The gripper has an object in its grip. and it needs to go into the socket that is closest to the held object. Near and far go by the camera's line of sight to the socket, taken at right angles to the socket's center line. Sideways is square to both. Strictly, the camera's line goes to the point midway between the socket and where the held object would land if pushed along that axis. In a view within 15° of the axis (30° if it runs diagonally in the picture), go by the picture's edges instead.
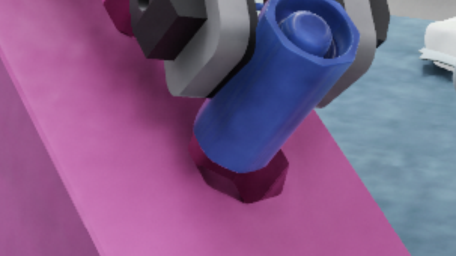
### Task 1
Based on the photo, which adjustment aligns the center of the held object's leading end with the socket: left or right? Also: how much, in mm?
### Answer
3.0 mm right

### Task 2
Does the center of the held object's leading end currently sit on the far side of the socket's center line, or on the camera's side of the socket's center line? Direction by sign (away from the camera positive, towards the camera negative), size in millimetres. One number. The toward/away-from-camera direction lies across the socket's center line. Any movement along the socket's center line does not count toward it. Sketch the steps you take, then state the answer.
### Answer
Leading end at (232, 137), socket at (239, 156)
Gap along the axis ≈ 9.8 mm
Pushed straight in, it lands at (212, 167)
Its miss has a component of 23.9 px towards the camera
Scale that way ≈ 3.97 px/mm
Offset = 23.9 / 3.97 = 6.0 mm
=> -6.0

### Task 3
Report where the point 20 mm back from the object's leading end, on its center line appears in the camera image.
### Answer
(282, 68)

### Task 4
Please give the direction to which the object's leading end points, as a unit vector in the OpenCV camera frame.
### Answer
[-0.33, 0.57, 0.75]

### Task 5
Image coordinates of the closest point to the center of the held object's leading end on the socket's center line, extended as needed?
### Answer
(260, 126)

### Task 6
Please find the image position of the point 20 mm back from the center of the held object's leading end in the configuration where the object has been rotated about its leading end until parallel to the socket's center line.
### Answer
(280, 67)
